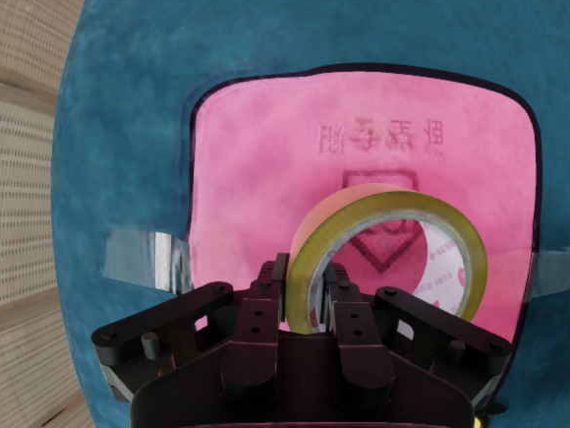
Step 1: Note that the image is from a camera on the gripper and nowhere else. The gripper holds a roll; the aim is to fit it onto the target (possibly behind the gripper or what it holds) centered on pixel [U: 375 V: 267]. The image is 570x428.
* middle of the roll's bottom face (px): [373, 261]
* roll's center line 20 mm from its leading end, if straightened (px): [378, 270]
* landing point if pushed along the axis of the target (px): [366, 252]
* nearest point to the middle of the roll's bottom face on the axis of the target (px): [383, 279]
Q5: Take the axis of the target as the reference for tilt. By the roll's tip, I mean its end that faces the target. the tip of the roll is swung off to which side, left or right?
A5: left
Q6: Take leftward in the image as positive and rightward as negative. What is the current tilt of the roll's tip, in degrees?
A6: 5°
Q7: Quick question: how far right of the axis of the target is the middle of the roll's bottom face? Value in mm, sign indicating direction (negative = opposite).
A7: -7.1
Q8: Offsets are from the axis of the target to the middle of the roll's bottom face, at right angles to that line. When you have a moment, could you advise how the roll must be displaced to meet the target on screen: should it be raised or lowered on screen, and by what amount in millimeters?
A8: Lowered, 11.8 mm
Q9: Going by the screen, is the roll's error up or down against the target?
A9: The error is up on the screen.
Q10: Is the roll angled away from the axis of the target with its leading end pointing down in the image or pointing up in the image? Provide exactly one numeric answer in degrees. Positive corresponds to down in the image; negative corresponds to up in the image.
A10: -6
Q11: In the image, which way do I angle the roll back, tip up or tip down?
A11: Tip down
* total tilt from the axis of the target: 8 degrees
